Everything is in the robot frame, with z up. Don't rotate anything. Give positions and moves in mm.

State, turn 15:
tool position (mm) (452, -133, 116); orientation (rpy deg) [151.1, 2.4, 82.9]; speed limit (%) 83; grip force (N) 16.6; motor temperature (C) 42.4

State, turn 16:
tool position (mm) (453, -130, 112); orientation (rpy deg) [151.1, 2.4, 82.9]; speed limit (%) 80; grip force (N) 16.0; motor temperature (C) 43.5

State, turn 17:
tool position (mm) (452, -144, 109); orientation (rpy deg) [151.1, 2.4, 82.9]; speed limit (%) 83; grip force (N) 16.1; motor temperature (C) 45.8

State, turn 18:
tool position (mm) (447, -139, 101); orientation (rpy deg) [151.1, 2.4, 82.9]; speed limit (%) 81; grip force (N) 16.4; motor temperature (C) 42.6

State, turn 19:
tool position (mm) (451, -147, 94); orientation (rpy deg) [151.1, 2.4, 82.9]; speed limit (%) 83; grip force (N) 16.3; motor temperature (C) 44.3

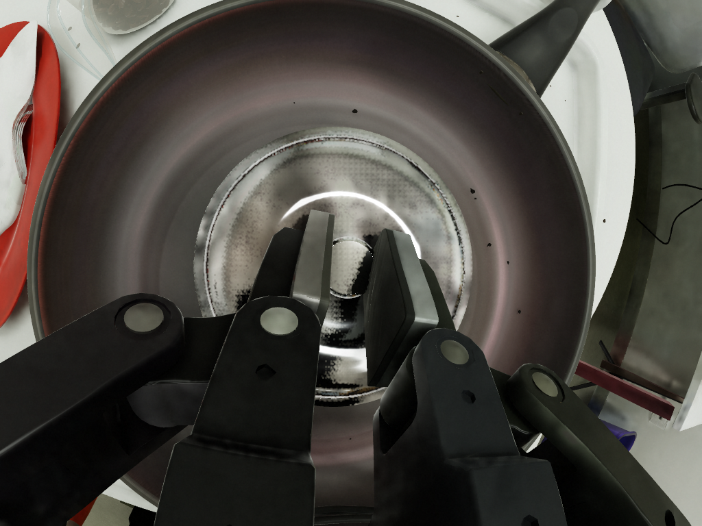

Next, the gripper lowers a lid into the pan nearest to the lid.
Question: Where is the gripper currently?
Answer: (451, -147, 94)
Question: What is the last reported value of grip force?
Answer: 16.3 N
